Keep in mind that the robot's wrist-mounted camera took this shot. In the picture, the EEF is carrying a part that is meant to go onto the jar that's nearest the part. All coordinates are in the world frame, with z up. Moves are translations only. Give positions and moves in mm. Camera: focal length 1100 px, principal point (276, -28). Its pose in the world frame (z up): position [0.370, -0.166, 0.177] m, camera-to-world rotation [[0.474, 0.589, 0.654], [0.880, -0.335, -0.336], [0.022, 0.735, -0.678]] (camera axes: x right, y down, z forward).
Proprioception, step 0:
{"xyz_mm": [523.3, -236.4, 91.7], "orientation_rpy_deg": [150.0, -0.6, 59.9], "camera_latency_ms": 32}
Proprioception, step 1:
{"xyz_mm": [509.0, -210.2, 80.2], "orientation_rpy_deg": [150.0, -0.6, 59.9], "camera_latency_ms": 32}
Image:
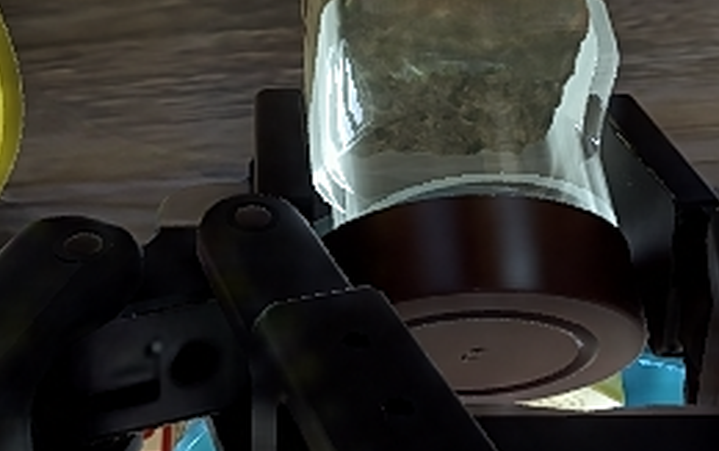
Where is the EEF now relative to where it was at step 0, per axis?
[-14.3, 26.2, -11.5]

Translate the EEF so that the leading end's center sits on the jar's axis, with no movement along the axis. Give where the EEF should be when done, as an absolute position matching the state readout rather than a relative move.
[508.9, -208.0, 80.2]

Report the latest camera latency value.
32 ms

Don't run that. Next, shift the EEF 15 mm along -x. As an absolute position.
[494.0, -210.2, 80.2]
